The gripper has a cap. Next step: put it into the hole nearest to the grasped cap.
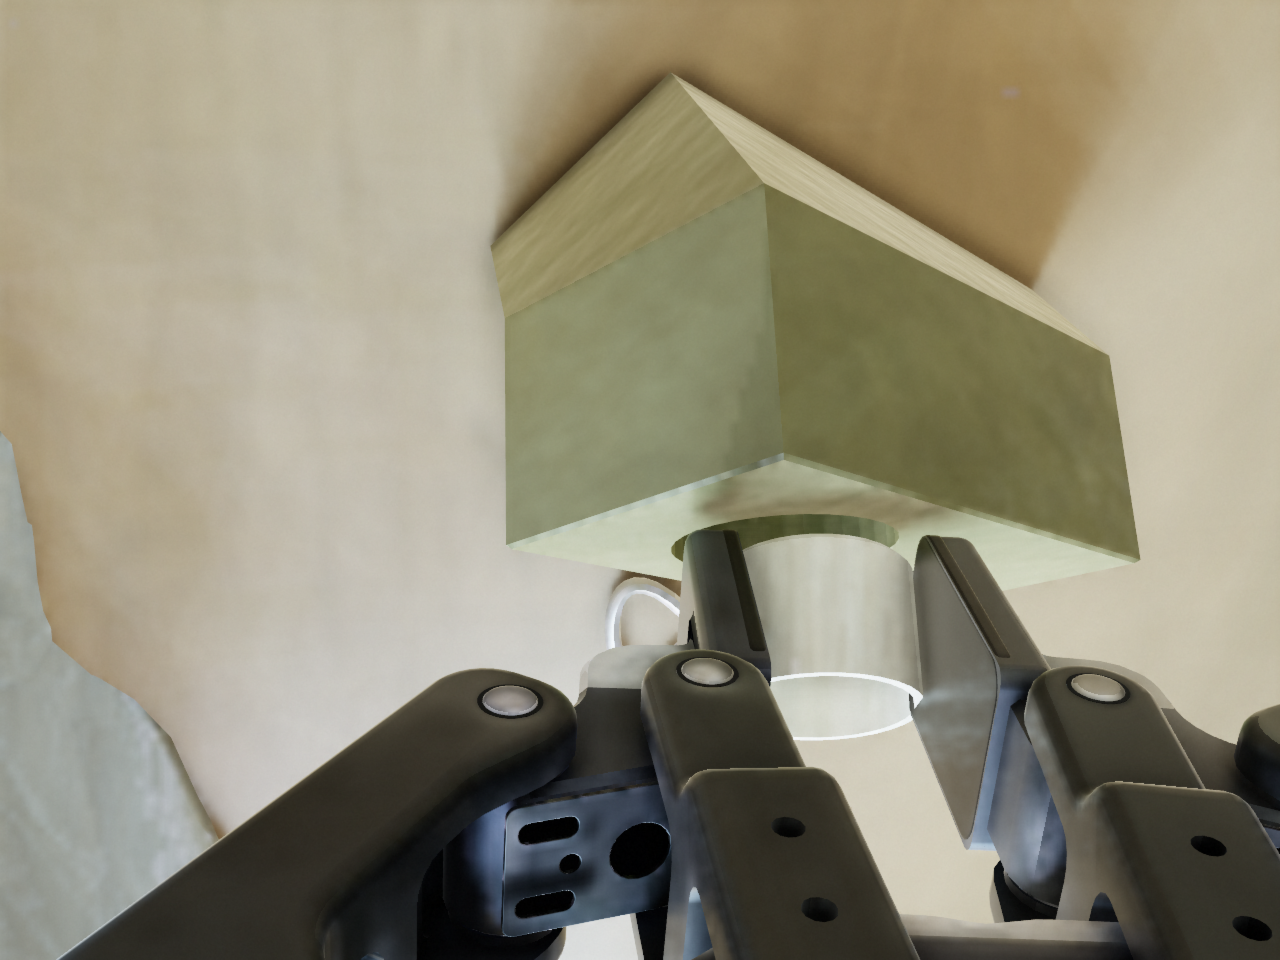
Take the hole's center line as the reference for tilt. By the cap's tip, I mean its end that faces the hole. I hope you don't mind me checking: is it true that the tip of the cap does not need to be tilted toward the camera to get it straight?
No
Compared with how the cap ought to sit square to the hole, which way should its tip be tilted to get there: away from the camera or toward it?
Toward it
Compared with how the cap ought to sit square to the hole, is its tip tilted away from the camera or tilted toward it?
Away from the camera
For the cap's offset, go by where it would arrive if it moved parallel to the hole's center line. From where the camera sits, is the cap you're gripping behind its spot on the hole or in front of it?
In front
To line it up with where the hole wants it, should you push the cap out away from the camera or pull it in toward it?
Push out
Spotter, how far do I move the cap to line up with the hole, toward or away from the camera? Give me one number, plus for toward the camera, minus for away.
-9.7 mm
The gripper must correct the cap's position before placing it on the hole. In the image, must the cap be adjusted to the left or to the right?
To the left
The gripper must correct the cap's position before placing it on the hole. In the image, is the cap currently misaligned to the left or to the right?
To the right
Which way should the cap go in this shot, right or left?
It should go left.
